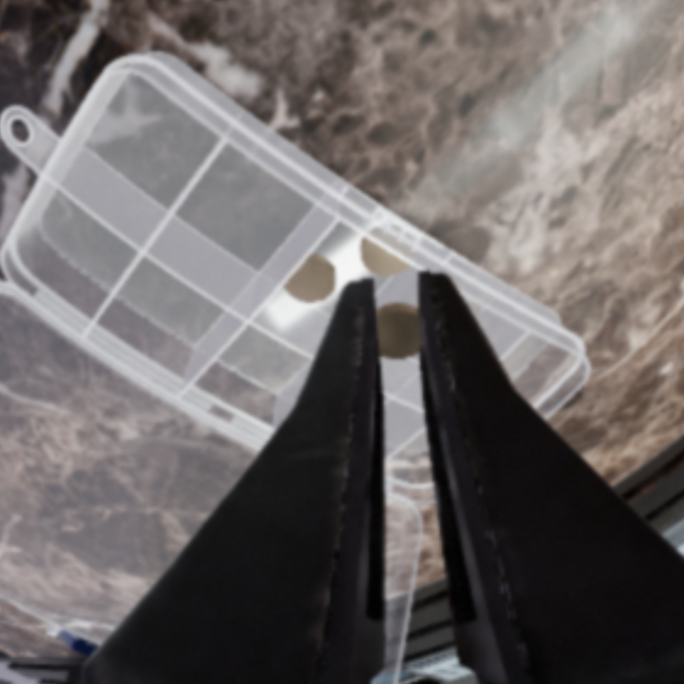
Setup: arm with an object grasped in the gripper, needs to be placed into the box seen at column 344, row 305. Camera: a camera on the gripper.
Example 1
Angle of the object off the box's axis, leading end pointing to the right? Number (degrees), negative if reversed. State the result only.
4
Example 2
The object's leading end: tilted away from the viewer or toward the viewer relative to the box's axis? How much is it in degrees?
Away, 2°
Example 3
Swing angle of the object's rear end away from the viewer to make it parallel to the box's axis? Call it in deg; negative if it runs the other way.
2
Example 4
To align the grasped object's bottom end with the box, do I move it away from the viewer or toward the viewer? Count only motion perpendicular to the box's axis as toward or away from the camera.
Toward
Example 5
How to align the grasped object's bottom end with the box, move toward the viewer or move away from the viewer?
Toward
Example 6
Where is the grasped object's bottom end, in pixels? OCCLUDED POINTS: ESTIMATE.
(397, 323)
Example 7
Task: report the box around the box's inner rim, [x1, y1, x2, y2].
[250, 220, 440, 375]
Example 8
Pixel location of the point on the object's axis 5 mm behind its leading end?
(398, 338)
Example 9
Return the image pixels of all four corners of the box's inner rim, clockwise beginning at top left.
(339, 220), (440, 282), (348, 375), (250, 321)
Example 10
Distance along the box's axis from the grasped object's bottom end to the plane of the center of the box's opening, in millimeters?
3.4 mm
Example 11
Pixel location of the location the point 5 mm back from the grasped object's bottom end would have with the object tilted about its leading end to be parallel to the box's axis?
(400, 338)
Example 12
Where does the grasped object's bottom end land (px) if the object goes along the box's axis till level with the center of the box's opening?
(395, 313)
